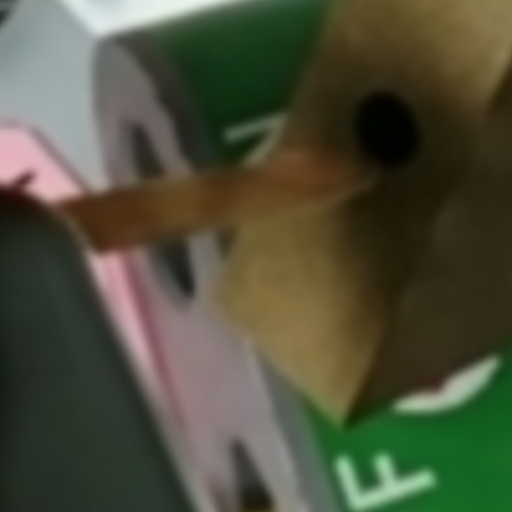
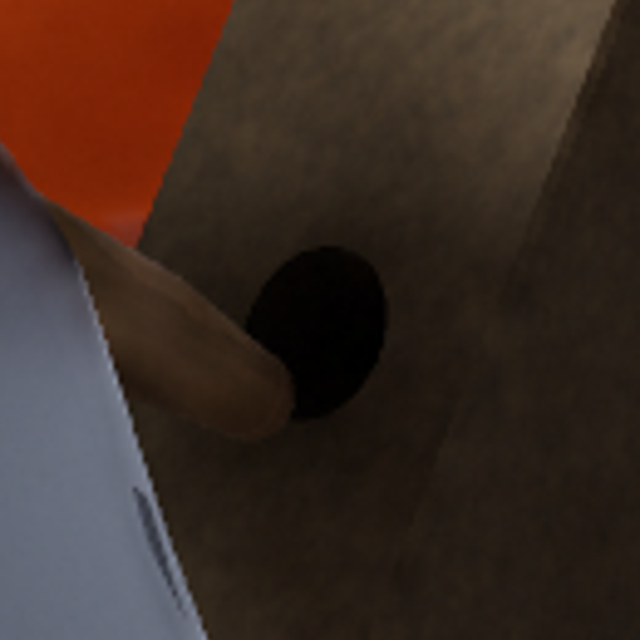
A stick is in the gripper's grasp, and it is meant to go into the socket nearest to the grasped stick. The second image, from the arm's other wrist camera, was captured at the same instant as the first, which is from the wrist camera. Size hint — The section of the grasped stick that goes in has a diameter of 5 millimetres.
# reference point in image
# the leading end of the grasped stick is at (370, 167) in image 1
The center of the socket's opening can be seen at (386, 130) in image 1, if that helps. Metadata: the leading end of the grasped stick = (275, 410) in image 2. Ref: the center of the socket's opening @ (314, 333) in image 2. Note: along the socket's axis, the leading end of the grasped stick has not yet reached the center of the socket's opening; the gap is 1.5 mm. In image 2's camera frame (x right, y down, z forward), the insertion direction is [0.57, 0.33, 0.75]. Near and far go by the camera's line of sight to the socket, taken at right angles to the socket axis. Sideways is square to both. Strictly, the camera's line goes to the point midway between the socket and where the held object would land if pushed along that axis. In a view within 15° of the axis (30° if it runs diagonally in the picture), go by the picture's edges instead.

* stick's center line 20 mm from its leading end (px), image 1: (238, 194)
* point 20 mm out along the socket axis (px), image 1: (249, 169)
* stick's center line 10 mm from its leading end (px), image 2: (122, 320)
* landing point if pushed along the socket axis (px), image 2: (297, 419)
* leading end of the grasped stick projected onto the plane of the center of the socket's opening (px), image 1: (380, 164)

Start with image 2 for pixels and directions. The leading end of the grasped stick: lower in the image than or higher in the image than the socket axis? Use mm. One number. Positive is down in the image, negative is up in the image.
3.4

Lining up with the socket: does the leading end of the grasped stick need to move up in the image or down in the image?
up

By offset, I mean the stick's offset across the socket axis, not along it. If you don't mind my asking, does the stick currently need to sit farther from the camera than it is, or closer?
farther

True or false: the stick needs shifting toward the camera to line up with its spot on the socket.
False

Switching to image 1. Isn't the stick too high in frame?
No
